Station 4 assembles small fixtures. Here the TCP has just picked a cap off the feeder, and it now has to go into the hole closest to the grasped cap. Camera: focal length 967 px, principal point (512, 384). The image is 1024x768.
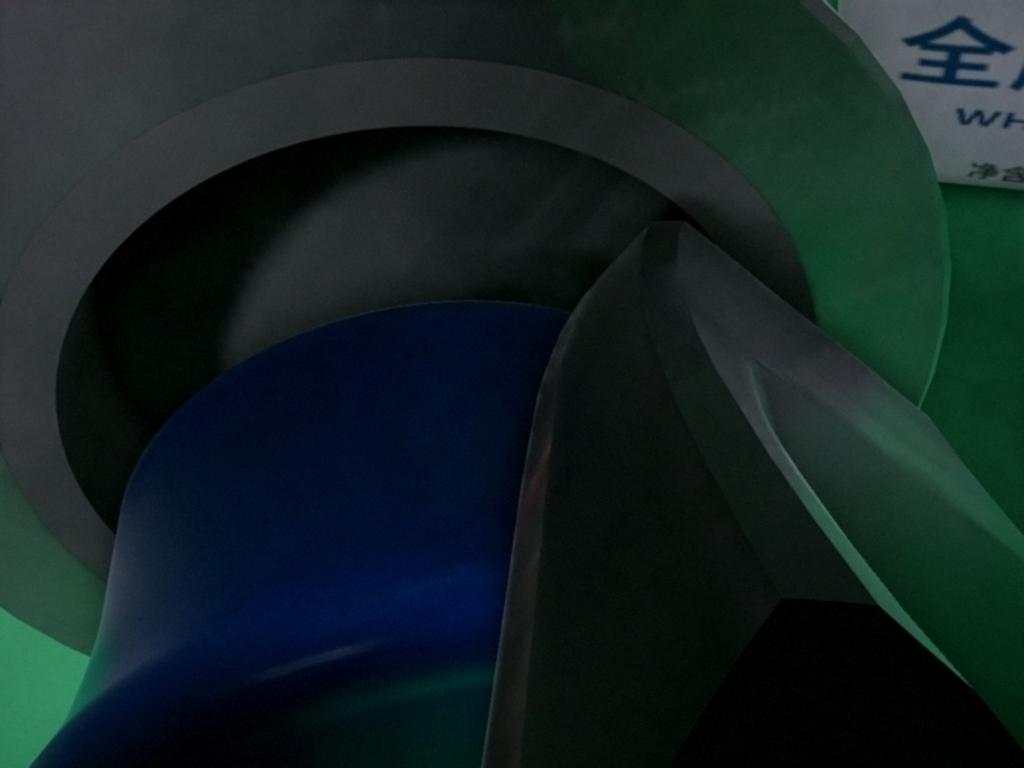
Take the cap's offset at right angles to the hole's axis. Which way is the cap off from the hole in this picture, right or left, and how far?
Right, 0.7 mm
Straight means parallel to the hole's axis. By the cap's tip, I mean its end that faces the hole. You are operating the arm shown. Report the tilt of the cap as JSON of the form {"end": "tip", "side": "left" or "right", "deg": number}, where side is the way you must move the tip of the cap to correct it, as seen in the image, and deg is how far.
{"end": "tip", "side": "right", "deg": 2}
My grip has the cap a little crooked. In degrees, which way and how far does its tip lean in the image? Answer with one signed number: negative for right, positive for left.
2°
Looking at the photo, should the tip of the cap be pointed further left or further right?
It should be pointed further right.
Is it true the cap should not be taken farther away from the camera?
Yes
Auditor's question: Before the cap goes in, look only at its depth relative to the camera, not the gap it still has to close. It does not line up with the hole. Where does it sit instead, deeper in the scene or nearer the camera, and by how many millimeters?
Deeper in the scene, 8.4 mm
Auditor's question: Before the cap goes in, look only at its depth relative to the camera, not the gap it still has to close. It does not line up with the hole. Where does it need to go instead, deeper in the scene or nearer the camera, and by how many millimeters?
Nearer the camera, 8.4 mm
